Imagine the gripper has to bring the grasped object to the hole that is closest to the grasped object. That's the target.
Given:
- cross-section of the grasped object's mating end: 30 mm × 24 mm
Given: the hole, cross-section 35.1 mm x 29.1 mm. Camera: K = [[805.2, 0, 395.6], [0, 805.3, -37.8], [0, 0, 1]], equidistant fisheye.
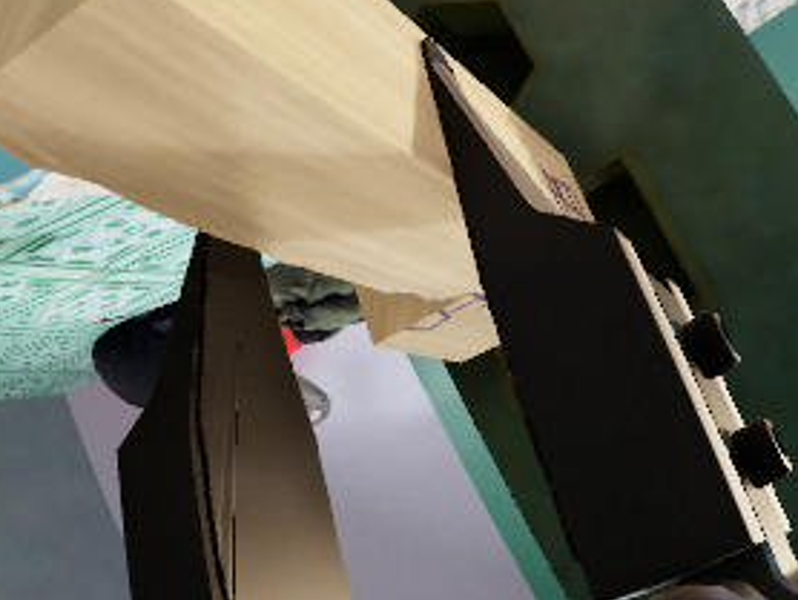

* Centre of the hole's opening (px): [571, 281]
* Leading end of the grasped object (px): [513, 260]
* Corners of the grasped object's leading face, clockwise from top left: [416, 239], [564, 157], [623, 281], [460, 362]
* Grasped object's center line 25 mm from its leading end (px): [445, 228]
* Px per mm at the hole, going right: 5.8
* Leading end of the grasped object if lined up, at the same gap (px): [565, 283]
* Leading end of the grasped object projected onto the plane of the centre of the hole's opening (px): [521, 259]
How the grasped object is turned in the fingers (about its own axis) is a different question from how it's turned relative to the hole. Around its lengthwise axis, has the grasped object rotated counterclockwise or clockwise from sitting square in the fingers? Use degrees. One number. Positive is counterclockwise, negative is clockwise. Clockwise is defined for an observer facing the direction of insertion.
0
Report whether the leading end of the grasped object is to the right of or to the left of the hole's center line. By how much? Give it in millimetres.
9 mm left
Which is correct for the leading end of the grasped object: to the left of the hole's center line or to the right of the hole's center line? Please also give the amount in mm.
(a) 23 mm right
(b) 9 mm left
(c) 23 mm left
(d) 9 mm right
b
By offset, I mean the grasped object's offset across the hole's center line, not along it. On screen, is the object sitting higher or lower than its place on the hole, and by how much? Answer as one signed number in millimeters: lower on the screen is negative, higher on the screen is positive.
+4 mm
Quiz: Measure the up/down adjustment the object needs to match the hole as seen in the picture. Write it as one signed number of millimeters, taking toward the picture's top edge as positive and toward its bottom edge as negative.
-4 mm
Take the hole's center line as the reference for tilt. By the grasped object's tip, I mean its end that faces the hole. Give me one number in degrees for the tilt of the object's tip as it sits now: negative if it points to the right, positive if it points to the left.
-10°
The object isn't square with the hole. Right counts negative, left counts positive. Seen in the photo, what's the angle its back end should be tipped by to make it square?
-10°
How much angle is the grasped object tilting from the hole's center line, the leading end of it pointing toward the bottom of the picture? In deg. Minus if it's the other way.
12
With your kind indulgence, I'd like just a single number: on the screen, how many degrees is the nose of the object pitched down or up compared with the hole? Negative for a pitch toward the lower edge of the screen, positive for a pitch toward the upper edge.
-12°
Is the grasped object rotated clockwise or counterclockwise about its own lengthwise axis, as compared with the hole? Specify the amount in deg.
1° clockwise
